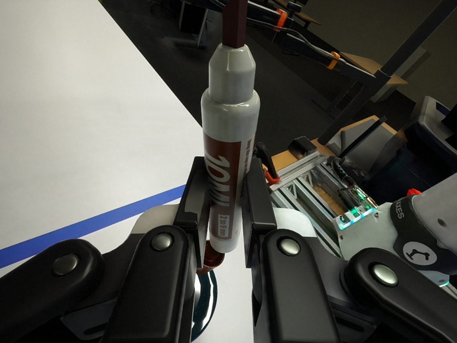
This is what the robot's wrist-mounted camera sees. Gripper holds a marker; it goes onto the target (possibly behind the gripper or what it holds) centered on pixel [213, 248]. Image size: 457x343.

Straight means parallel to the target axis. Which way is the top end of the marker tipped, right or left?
It's tipped left.
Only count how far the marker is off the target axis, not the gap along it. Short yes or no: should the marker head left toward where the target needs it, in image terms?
Yes
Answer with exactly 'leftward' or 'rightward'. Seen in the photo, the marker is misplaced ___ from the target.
rightward
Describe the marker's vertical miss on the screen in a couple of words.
Too far up
